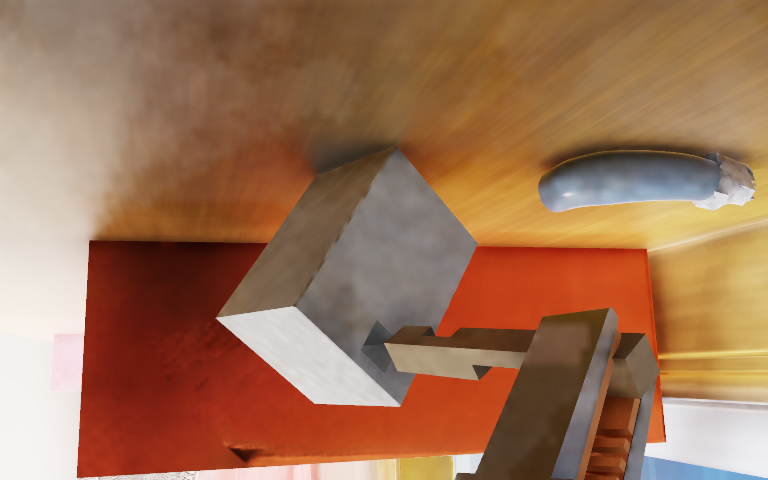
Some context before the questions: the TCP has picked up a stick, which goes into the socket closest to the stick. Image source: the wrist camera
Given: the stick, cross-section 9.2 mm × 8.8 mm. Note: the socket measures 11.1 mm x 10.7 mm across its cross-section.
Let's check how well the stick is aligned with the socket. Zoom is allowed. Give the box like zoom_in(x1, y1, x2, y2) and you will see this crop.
zoom_in(350, 300, 520, 470)
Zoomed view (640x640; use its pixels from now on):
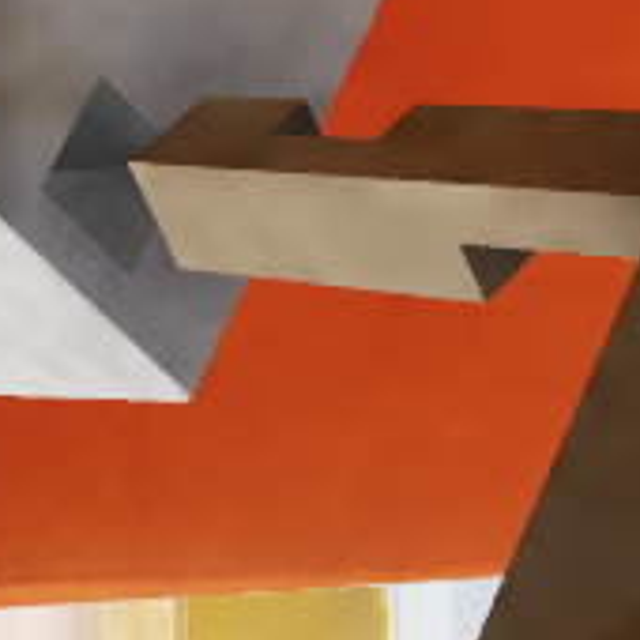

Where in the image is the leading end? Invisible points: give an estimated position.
(192, 181)

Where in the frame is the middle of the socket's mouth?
(116, 175)

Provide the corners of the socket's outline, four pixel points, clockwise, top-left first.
(101, 74), (189, 162), (131, 276), (39, 188)

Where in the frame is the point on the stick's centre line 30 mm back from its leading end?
(490, 203)

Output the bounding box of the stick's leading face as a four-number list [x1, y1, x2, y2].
[127, 96, 255, 268]

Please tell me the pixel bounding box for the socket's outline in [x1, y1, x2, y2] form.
[39, 74, 189, 276]

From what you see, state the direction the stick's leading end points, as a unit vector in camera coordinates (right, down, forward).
[-0.62, 0.08, 0.78]

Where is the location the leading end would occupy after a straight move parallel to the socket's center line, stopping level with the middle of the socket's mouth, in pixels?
(114, 185)

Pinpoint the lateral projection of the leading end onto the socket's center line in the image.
(194, 170)

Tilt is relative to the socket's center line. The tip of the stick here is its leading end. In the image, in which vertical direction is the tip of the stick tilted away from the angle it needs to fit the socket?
Up

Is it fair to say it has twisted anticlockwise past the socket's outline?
No

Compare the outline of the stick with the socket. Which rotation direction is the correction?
Counterclockwise

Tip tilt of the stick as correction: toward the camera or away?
As correction, the tip should be tilted 3.4° toward the camera.

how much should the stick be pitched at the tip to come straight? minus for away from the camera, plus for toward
+3.4°

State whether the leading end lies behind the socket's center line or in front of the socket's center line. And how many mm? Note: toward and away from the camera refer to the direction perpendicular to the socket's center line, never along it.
0 mm

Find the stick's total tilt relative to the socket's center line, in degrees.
5.8°
